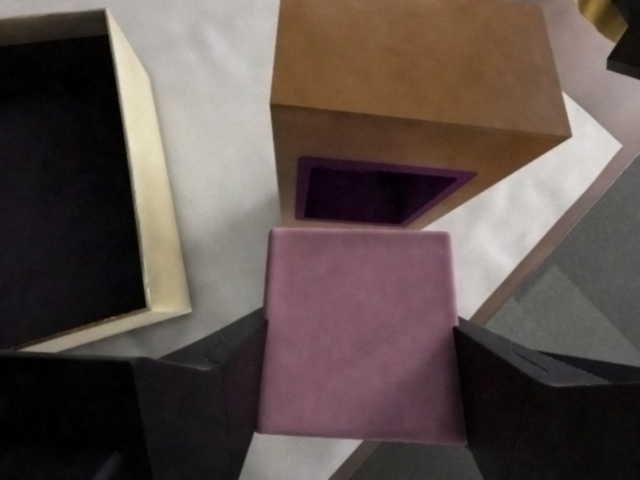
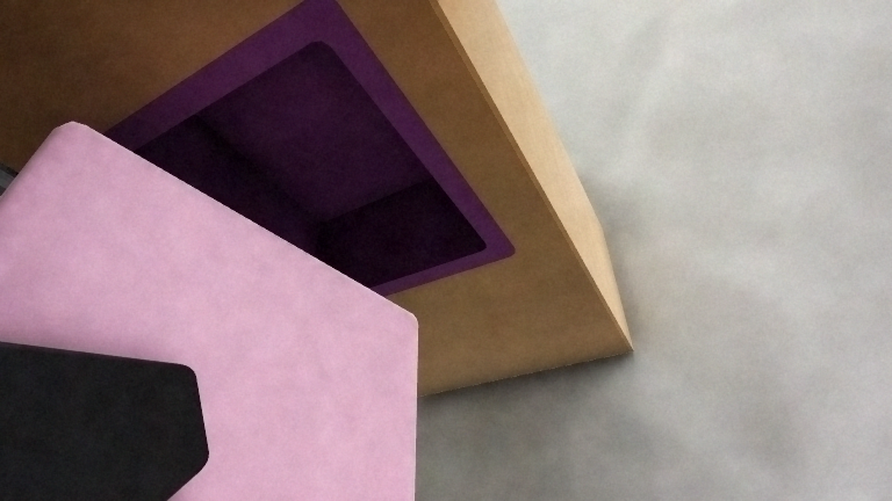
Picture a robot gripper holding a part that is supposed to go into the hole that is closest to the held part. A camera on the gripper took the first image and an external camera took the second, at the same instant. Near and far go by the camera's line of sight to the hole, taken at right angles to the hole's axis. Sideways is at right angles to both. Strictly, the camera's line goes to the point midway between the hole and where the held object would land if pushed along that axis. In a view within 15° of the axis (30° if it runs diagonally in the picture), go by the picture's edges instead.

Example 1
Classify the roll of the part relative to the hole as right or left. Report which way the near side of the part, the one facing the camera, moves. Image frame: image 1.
Left
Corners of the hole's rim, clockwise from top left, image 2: (94, 174), (322, 35), (489, 248), (302, 310)
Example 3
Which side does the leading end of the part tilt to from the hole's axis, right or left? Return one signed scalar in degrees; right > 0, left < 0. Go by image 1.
0
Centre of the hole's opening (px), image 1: (366, 201)
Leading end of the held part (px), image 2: (188, 302)
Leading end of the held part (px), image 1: (352, 246)
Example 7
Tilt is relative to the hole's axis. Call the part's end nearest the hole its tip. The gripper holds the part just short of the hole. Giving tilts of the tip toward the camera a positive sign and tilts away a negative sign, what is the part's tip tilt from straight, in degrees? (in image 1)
+2°
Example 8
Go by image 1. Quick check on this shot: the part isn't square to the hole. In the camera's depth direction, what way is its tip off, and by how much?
Toward the camera, 2°
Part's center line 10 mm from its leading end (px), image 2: (171, 352)
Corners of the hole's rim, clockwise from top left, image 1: (311, 164), (459, 177), (400, 224), (303, 217)
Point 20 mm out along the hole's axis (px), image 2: (291, 286)
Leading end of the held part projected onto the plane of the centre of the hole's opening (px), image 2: (231, 194)
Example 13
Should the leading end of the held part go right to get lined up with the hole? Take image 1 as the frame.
Yes
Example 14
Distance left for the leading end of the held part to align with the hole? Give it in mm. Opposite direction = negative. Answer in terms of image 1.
-6.9
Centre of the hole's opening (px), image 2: (309, 214)
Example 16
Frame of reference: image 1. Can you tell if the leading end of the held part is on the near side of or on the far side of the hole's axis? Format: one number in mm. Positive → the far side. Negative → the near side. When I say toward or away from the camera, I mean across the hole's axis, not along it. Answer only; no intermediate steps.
-15.7
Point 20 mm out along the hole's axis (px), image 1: (366, 238)
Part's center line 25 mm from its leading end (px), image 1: (351, 304)
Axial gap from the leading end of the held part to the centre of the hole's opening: 28.2 mm
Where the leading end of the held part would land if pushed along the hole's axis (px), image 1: (352, 188)
